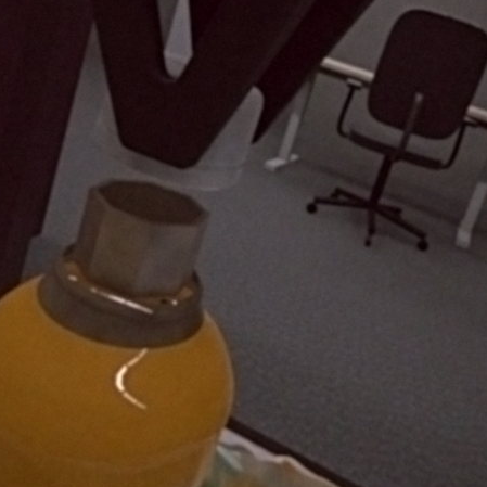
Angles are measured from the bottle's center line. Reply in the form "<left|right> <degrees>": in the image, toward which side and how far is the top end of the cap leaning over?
right 2
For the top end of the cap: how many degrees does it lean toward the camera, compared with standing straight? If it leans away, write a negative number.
+3°
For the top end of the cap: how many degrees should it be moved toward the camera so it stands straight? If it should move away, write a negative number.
-3°
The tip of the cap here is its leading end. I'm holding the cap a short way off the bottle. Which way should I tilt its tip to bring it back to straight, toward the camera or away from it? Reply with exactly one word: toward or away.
toward
